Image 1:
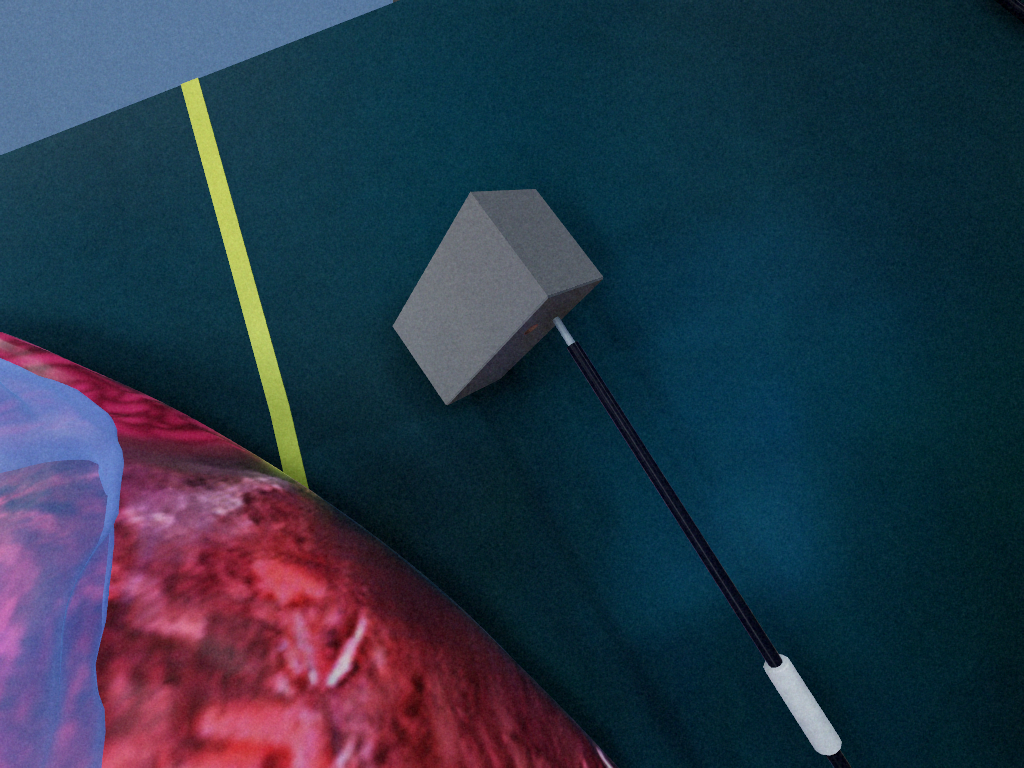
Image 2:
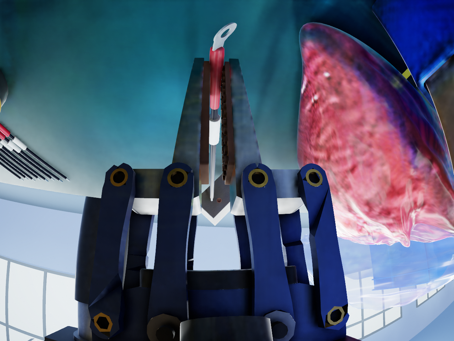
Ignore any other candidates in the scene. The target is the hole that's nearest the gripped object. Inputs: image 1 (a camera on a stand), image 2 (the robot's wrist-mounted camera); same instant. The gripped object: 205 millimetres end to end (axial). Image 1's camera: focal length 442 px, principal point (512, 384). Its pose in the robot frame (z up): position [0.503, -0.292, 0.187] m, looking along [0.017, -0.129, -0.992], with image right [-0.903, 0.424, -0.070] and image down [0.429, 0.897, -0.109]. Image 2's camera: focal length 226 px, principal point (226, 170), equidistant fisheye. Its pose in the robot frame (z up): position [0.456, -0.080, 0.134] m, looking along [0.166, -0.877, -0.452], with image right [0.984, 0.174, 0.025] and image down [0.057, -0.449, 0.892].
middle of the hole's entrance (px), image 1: (531, 329)
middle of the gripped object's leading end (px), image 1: (555, 318)
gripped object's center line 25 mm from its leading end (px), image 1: (597, 384)
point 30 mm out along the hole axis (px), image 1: (586, 405)
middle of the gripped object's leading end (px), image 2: (211, 200)
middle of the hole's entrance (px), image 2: (219, 200)
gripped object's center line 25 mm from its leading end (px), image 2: (211, 192)
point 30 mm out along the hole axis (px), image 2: (218, 190)
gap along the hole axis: 1.7 mm
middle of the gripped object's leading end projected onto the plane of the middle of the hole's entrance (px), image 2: (211, 200)
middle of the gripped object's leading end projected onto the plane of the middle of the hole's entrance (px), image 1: (552, 314)
